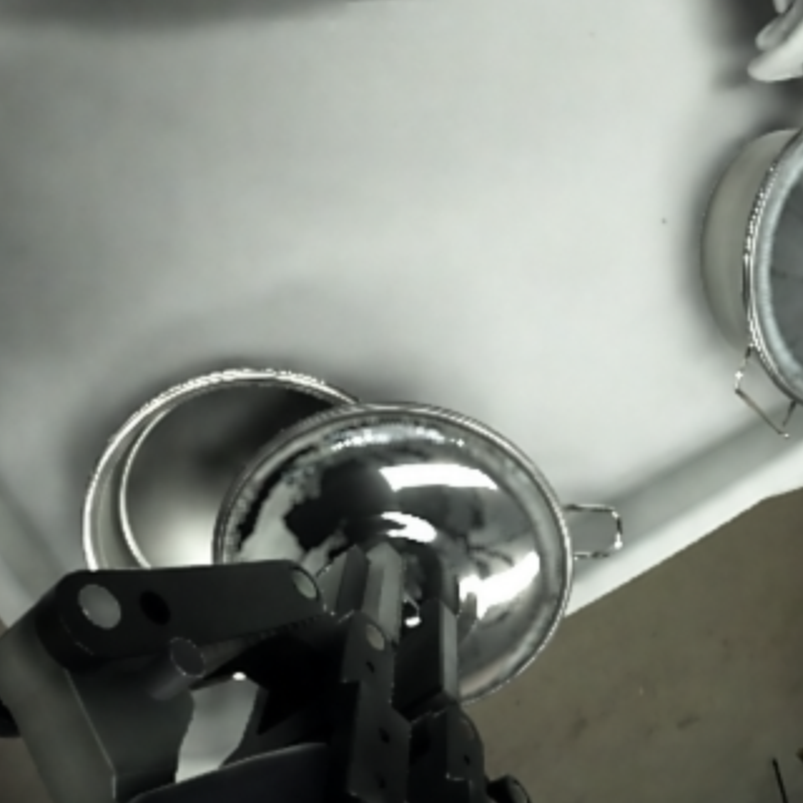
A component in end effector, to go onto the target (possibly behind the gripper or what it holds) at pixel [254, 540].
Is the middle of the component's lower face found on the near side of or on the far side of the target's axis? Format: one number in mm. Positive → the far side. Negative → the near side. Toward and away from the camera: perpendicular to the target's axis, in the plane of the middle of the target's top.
8.8
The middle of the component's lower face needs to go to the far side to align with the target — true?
no
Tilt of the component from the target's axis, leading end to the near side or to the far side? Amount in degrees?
4° to the far side
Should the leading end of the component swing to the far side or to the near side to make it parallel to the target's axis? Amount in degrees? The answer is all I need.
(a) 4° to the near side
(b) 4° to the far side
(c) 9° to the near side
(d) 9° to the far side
a
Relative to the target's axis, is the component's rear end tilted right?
no
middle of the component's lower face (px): (390, 575)
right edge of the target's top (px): (423, 492)
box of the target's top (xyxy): [79, 367, 424, 680]
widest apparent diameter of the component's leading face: 361 px
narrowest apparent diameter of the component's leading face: 313 px
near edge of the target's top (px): (203, 375)
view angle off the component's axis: 30°
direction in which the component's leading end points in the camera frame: [0.08, -0.37, 0.92]
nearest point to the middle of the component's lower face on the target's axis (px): (260, 582)
